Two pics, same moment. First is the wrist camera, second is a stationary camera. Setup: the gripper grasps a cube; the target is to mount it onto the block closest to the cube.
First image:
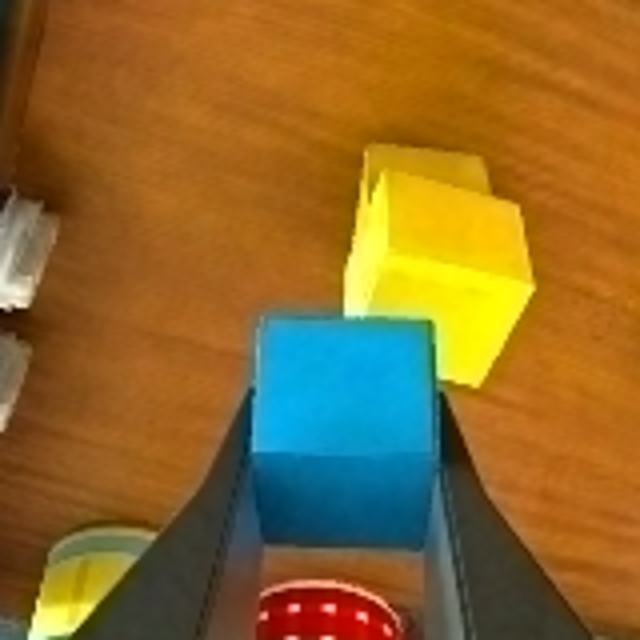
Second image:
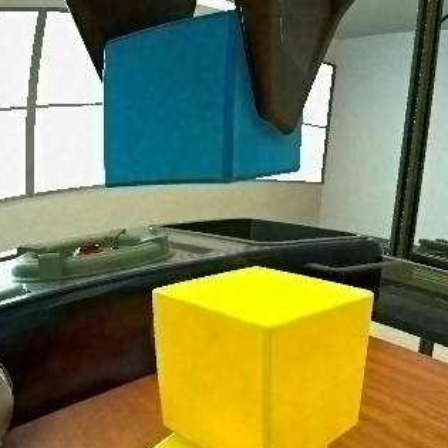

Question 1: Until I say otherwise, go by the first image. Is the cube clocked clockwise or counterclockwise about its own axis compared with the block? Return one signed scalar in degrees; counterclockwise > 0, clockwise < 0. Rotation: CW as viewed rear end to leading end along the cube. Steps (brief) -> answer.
Across its leading end, its midline runs from (264, 366) to (428, 370)
Matched to the block, that would run from (266, 352) to (424, 384)
So it's rolled about 15° counterclockwise
Final answer: +15

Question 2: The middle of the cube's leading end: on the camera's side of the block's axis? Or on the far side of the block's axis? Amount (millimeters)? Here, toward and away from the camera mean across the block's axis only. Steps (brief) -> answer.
The first image: leading end at (346, 368), block at (436, 323)
The second image: leading end at (204, 176), block at (262, 287)
Let g be the gap along the axis, d the offset away from the first image's camera, and s the offset to the right in the first image
s ≈ -17.0 mm
In the first image it looks 7.3 mm out along the axis: 0.66 g + 0.75 d + 0.05 s = 7.3
In the second image it looks 22.6 mm out along the axis: 0.97 g - 0.22 d - 0.1 s = 22.6
Solving: g = 20.0 mm, d = -6.7 mm
Final answer: camera's side, 6.7 mm

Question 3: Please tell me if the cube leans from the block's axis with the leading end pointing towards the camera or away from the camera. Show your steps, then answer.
Leading end at (346, 368)
20 mm back along its center line: (343, 460)
If it were straight, that would be at (342, 452)
The difference has a component of 8.2 px away from the camera
At about 3.98 px/mm, that's 8.2 / 3.98 = 2.1 mm
Its rear end leans asin(2.1 / 20) = 6° that way, so its leading end points towards the camera
Final answer: towards
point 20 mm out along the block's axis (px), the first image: (440, 395)
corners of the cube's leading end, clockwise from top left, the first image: (260, 311), (434, 316), (422, 419), (267, 414)
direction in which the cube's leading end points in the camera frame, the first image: [0.08, -0.79, 0.61]
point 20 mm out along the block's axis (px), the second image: (268, 176)
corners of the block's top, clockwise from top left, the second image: (146, 289), (257, 264), (376, 291), (271, 325)
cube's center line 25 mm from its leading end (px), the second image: (207, 55)
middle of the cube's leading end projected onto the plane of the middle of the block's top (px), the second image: (202, 272)
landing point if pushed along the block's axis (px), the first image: (349, 297)

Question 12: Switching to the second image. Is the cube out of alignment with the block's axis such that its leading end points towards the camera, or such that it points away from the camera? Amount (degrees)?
away, 5°

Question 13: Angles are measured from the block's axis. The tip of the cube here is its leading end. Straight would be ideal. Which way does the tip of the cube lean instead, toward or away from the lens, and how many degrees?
Away from the lens, 5°
